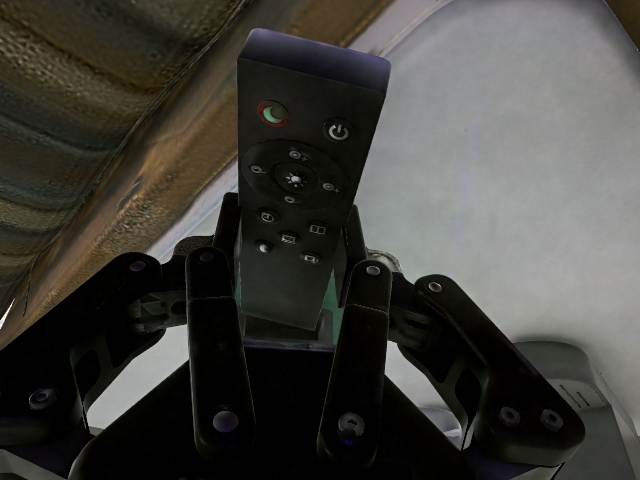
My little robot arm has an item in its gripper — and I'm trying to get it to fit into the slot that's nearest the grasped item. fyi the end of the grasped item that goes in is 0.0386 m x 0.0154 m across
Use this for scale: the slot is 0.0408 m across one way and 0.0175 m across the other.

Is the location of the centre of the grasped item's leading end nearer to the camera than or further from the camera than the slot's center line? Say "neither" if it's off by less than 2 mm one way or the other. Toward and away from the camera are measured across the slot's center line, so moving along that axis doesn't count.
Further
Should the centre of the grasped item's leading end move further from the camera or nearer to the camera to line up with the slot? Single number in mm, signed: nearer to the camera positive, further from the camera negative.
+7
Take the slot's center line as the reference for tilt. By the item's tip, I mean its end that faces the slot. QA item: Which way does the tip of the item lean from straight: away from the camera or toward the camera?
The tip leans 3.0° away from the camera.
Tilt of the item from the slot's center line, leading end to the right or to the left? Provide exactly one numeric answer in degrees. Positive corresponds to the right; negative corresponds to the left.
+0.2
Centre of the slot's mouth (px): [284, 322]
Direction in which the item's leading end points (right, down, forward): [-0.13, 0.55, 0.83]
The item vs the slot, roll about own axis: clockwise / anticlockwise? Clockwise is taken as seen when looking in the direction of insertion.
Clockwise
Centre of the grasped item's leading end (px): [281, 309]
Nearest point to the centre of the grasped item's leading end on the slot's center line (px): [284, 321]
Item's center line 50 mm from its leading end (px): [288, 259]
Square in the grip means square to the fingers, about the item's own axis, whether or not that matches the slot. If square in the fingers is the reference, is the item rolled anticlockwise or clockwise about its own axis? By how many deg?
Clockwise, 11.0 degrees
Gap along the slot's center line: 1 mm
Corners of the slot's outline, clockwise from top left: [246, 304], [324, 310], [324, 341], [242, 336]
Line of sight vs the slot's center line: 26.9 degrees
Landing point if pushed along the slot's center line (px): [281, 310]
